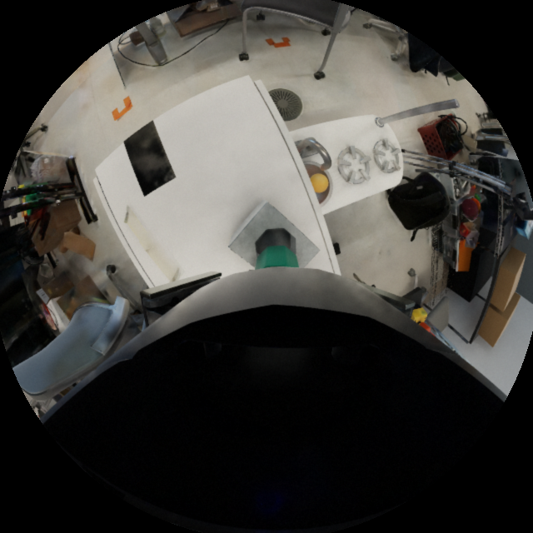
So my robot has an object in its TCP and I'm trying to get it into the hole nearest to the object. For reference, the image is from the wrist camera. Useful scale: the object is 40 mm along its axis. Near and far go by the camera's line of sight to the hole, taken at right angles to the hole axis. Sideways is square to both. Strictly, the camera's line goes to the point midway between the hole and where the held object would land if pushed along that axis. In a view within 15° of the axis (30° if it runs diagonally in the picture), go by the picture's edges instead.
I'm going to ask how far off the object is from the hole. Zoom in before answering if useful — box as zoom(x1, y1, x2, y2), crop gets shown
zoom(230, 200, 350, 320)
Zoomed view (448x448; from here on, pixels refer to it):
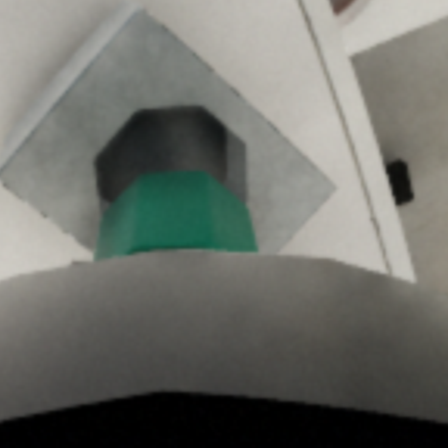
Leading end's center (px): [176, 238]
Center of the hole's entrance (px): [173, 182]
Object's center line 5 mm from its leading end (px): [176, 247]
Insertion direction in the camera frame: [-0.11, -0.38, 0.92]
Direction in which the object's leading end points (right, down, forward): [0.04, -0.47, 0.88]
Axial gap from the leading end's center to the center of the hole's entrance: 5 mm
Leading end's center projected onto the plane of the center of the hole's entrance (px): [173, 231]
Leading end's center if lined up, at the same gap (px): [176, 188]

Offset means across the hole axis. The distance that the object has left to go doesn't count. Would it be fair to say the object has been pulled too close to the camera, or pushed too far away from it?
pushed

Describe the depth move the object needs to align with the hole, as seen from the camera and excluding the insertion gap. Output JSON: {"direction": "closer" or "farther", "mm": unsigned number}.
{"direction": "closer", "mm": 13}

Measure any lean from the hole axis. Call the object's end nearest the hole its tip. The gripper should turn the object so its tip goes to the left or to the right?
So the tip goes to the left.

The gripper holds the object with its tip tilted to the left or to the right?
The tip is tilted to the right.
